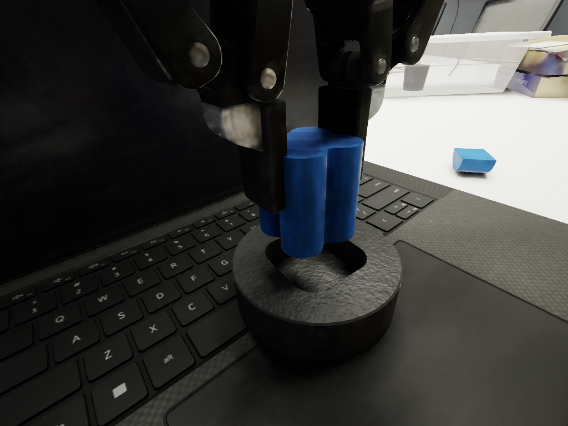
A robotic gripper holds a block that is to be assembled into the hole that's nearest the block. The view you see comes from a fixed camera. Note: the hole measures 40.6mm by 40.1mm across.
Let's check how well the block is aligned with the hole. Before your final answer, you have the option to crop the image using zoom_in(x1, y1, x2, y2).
zoom_in(180, 120, 420, 360)
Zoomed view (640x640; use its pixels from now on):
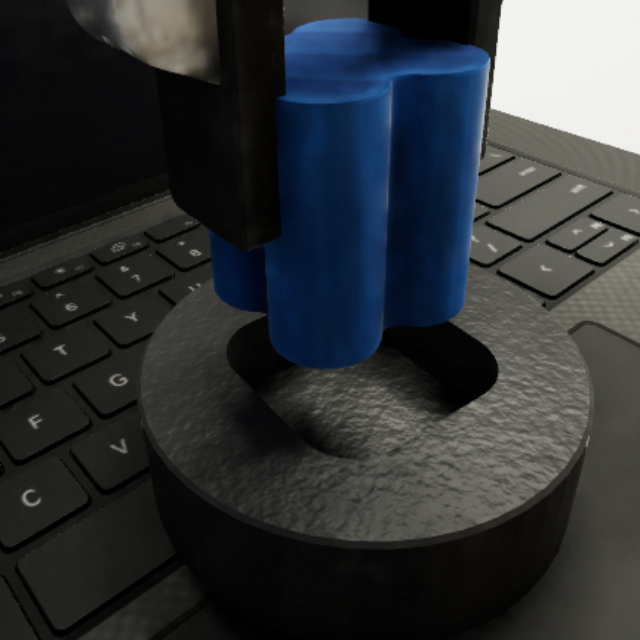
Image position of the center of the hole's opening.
(358, 355)
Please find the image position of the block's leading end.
(336, 290)
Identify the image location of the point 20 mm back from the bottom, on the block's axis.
(336, 185)
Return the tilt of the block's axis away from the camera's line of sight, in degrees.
57
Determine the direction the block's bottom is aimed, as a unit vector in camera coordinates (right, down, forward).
[0.04, 0.86, 0.50]
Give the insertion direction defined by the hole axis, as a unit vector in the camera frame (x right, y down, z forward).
[0.04, 0.85, 0.52]
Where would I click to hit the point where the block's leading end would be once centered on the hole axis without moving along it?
(359, 295)
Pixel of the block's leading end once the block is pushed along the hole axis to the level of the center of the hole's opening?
(336, 350)
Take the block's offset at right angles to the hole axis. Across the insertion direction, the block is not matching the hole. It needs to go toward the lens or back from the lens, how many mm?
Toward the lens, 1 mm.
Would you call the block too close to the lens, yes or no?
No
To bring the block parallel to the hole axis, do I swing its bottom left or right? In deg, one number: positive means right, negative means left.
0
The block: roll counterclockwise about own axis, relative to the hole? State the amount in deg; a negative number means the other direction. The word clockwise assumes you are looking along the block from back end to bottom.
-2
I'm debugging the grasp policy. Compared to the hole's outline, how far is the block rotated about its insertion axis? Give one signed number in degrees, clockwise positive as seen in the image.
2°
